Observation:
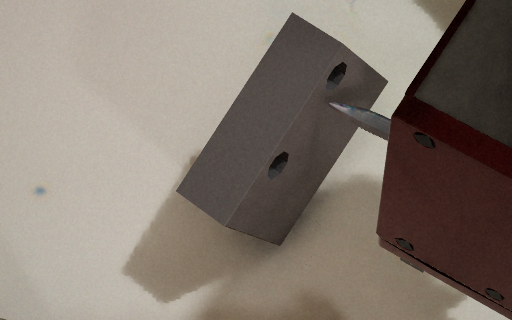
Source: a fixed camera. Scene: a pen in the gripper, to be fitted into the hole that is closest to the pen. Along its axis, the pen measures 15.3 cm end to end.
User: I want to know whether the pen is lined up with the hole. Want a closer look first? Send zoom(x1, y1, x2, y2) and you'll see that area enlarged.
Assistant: zoom(270, 40, 380, 150)
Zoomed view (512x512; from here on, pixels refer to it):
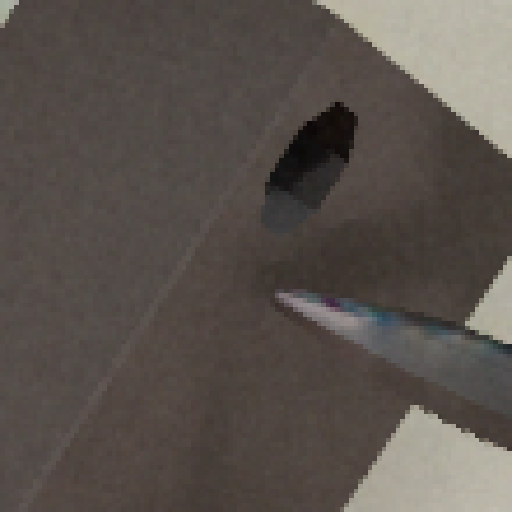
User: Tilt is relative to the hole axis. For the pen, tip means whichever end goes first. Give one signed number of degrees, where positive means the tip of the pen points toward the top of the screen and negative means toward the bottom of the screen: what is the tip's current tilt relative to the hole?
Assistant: -8
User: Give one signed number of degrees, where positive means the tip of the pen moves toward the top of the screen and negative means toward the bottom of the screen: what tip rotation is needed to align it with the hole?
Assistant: 8
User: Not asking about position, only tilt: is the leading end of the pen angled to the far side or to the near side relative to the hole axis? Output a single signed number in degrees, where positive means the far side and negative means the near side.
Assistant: -1
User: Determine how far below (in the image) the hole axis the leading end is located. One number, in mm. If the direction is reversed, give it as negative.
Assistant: 9.4
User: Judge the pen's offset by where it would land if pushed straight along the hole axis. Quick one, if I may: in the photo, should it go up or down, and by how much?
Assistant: Up, 9.4 mm
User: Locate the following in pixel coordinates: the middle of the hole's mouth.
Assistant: [308, 169]
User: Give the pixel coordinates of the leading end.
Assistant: [274, 295]
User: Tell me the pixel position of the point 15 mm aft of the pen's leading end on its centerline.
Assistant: [444, 370]
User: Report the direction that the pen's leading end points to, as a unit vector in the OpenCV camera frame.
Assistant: [-0.82, -0.39, 0.42]
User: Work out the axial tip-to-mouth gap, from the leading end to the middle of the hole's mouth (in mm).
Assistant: 2.9 mm
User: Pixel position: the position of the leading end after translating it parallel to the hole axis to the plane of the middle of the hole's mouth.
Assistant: [245, 276]
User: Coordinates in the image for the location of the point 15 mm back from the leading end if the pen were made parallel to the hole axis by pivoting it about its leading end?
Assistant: [429, 395]
